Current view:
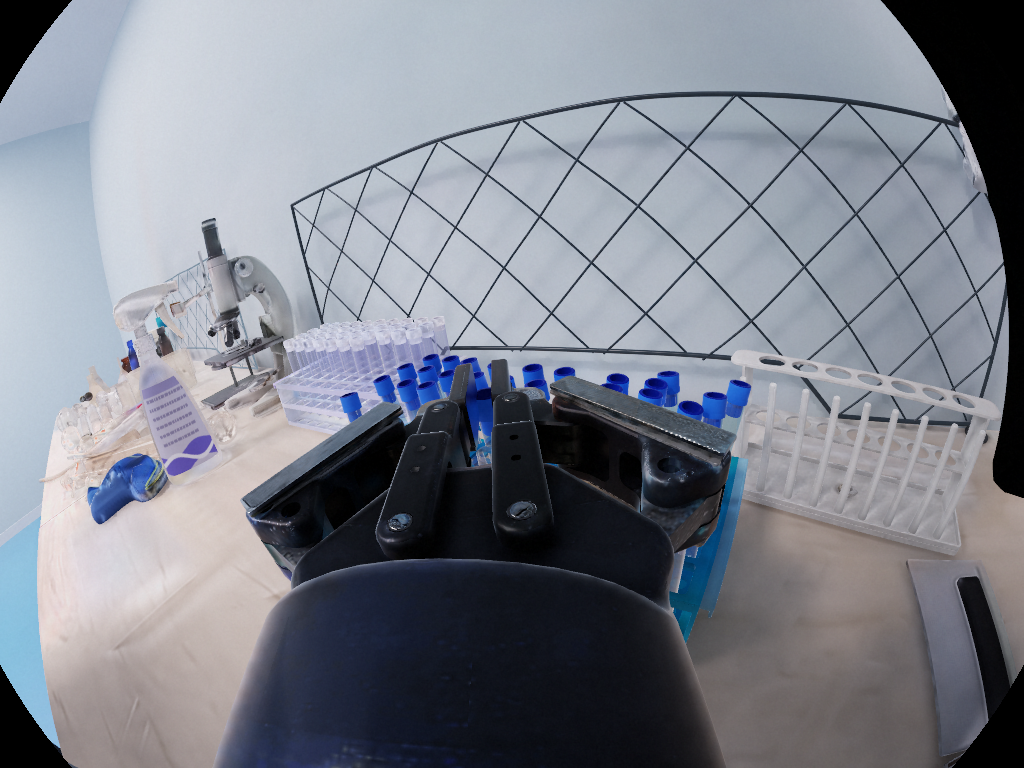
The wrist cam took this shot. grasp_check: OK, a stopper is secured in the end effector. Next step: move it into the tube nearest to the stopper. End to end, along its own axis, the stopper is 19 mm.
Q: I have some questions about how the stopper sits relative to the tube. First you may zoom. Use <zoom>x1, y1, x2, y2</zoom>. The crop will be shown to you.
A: <zoom>450, 380, 560, 490</zoom>
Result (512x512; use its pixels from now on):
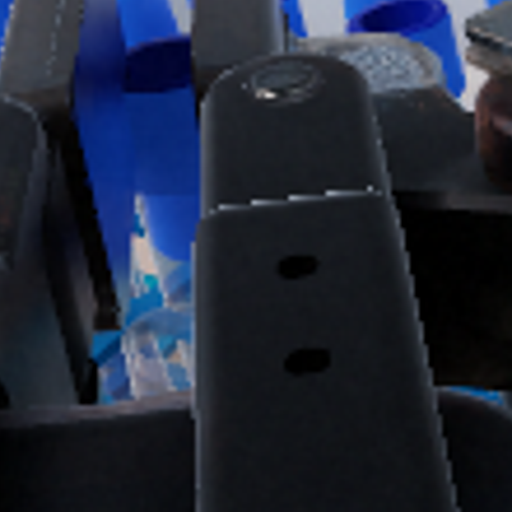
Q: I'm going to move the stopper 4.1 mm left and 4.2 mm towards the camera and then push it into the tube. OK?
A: No. That move goes the wrong way. Shift the stopper 4.1 mm left and 4.2 mm away from the camera. Then slide it straight in.
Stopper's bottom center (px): (203, 239)
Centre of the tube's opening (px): (179, 333)
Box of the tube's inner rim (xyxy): [131, 306, 227, 360]
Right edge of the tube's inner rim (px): (227, 324)
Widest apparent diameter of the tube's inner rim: 97 px
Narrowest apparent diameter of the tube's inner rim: 51 px
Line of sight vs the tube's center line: 58 degrees
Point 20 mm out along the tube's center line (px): (146, 160)
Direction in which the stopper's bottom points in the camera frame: [0.15, 0.92, 0.37]
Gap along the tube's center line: 12.6 mm
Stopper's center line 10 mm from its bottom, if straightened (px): (187, 148)
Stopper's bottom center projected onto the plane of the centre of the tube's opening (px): (222, 347)
